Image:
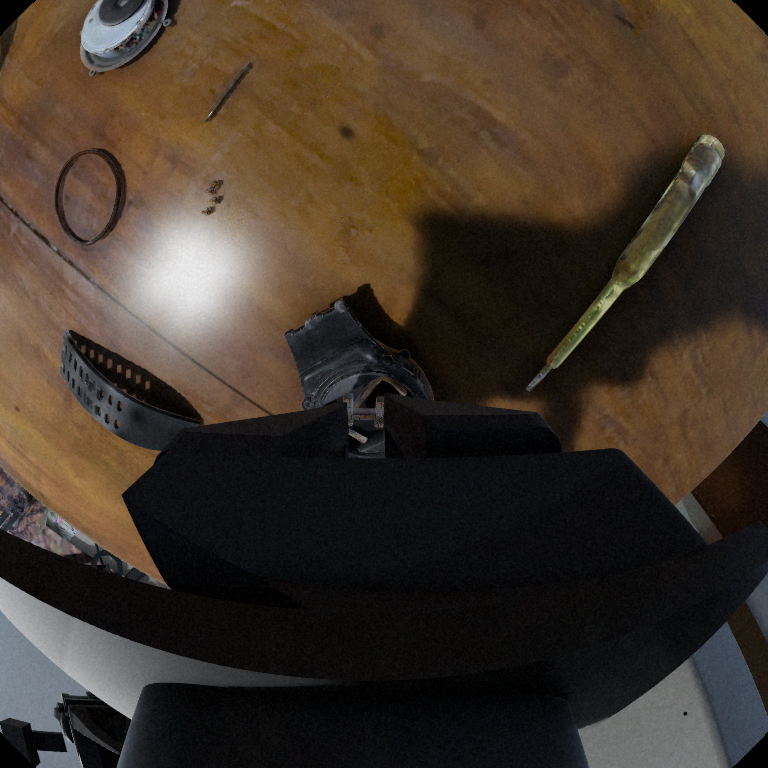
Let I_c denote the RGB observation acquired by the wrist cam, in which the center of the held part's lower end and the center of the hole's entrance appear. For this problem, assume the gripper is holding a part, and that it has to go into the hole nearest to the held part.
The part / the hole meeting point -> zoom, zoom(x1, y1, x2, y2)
zoom(270, 290, 510, 530)
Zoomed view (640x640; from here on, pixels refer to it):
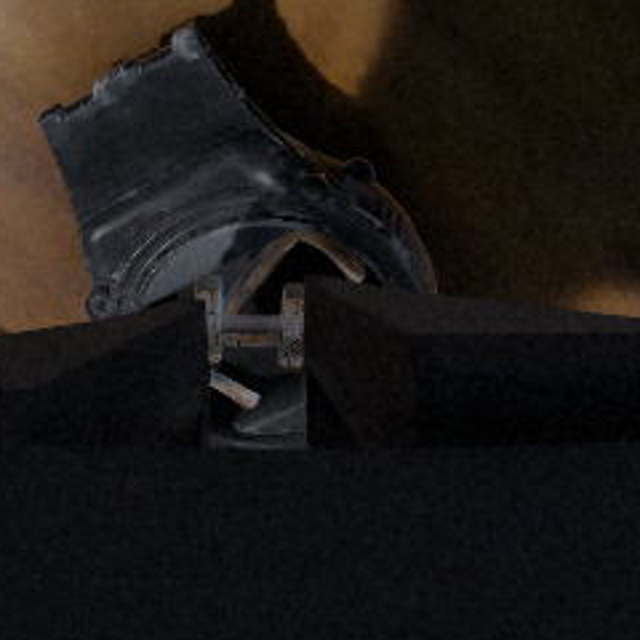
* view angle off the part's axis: 41°
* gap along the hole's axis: 3.7 mm
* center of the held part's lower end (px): [251, 315]
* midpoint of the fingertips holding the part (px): [256, 333]
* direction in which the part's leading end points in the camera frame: [-0.03, -0.60, 0.80]
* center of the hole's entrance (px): [266, 341]
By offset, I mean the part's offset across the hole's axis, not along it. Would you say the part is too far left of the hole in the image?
Yes
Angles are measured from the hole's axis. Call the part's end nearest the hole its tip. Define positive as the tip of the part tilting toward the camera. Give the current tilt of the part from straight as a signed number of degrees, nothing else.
7
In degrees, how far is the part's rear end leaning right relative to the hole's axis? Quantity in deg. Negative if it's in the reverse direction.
0
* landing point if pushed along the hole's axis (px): [252, 299]
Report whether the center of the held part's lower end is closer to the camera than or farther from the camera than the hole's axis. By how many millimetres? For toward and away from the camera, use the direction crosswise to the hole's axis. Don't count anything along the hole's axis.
6.8 mm closer
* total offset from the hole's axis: 7.1 mm
